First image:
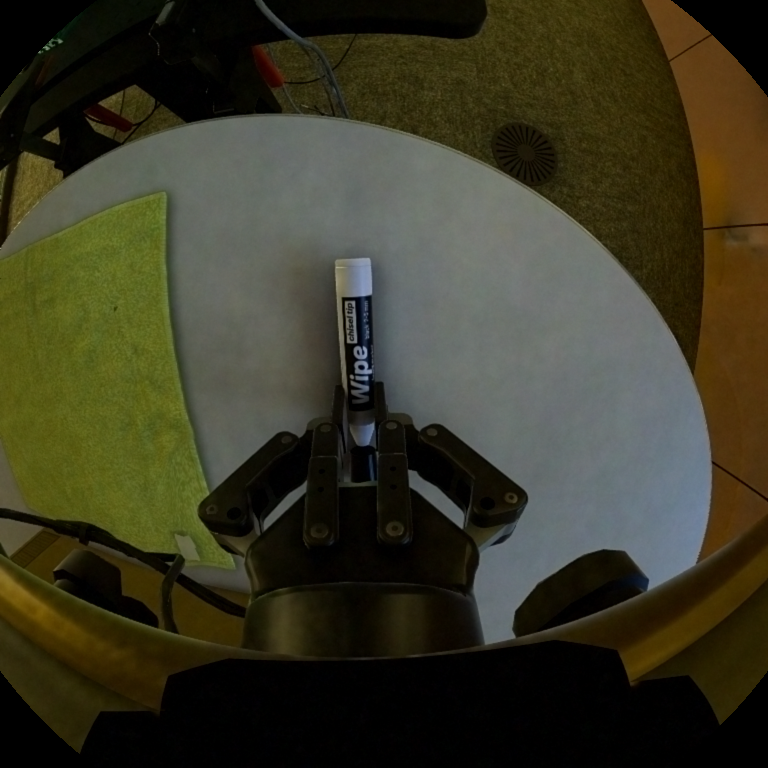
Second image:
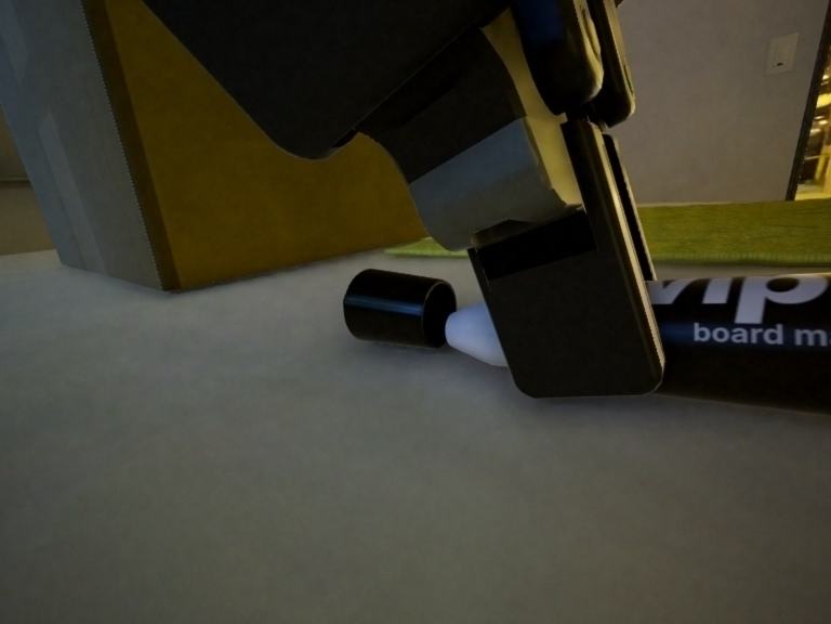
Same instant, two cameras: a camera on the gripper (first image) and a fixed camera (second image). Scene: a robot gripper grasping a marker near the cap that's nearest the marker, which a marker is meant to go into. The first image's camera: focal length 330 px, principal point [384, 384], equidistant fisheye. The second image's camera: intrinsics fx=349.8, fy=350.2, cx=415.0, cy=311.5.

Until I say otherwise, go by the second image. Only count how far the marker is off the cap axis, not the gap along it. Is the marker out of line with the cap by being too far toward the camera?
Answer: No
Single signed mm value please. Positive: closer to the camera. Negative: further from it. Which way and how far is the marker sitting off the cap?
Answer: -1.1
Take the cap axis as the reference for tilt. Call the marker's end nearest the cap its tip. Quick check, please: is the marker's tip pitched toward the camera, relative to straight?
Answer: No
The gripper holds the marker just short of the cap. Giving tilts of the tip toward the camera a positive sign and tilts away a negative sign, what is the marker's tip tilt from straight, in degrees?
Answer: -4°
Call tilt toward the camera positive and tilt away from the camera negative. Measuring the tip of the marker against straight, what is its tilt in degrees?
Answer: -4°
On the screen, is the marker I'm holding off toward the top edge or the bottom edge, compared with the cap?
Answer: bottom
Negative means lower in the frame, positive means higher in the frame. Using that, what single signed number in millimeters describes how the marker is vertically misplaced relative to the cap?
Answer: -3.0 mm
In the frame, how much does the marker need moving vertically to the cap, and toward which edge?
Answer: 3.0 mm, toward the top edge
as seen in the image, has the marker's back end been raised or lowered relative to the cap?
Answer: it's been raised.
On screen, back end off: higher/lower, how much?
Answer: Higher, 6°
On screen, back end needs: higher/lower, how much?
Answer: Lower, 6°
